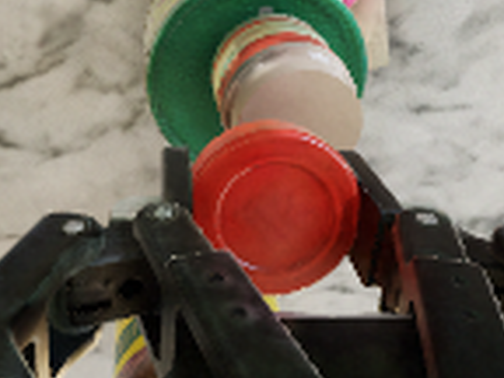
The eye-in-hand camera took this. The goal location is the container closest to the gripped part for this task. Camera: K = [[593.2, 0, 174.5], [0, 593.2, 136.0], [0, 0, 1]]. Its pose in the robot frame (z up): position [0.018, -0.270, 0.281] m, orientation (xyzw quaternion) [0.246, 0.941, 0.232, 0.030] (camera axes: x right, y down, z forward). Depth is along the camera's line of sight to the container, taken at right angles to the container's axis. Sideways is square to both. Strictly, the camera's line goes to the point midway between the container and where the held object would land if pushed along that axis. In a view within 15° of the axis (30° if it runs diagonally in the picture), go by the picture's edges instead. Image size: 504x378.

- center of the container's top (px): [300, 129]
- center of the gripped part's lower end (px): [265, 199]
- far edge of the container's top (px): [321, 179]
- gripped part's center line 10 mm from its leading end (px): [272, 212]
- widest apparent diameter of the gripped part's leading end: 163 px
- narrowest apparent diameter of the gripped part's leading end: 151 px
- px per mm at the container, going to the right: 3.3
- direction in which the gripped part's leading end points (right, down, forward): [-0.03, -0.24, 0.97]
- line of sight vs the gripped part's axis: 22°
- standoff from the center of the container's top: 28.8 mm
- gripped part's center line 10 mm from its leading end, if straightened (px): [272, 220]
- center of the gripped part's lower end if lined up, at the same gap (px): [327, 177]
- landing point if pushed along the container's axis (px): [247, 148]
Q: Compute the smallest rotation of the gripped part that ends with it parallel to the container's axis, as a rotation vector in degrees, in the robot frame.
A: [-12, 5, 0]
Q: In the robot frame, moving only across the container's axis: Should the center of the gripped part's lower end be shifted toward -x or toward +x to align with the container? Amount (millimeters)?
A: 17.2 mm -x
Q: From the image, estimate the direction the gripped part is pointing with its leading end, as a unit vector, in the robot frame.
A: [0.08, 0.21, -0.97]
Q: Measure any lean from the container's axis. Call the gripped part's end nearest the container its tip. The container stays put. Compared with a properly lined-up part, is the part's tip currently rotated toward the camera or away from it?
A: The tip is rotated 13° away from the camera.
